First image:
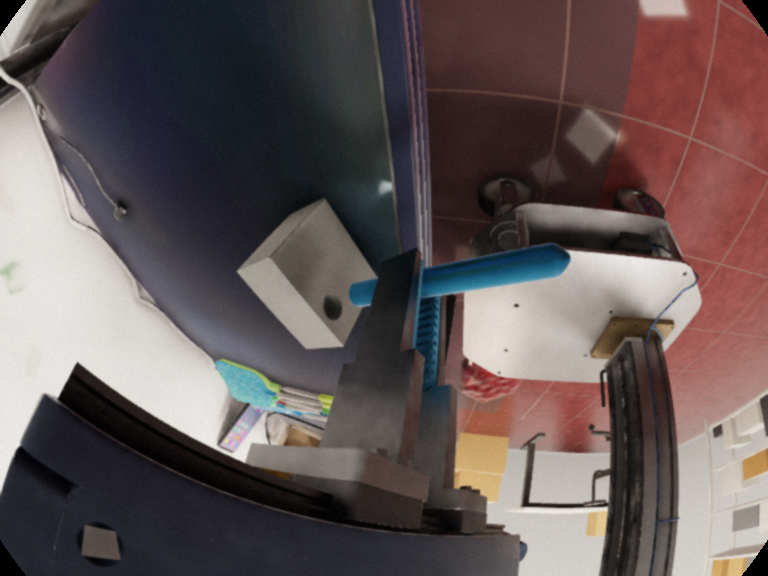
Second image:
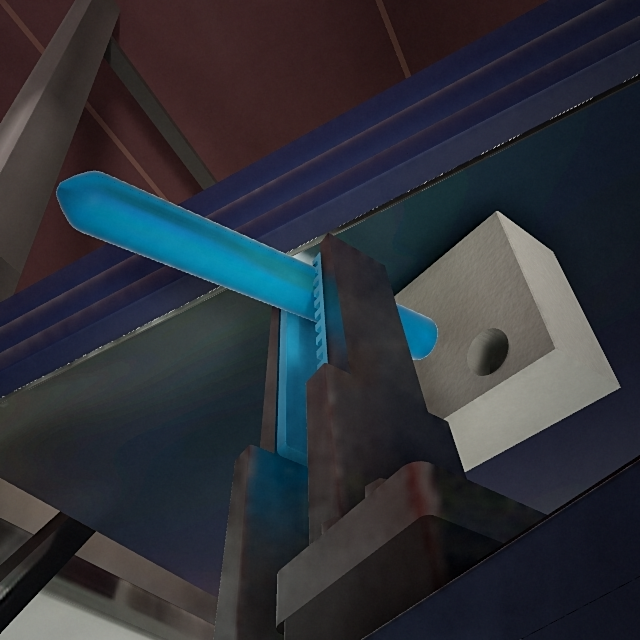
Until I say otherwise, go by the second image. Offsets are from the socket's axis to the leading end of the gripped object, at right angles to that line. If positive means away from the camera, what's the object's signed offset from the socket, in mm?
+2.2 mm
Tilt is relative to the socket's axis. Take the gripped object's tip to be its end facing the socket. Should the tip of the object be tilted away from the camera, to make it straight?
No
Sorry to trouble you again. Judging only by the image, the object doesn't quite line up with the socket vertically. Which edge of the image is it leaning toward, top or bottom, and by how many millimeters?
Bottom, 5.3 mm
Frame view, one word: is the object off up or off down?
down
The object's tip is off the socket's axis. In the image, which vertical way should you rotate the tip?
Down
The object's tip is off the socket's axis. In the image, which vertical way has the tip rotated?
Up
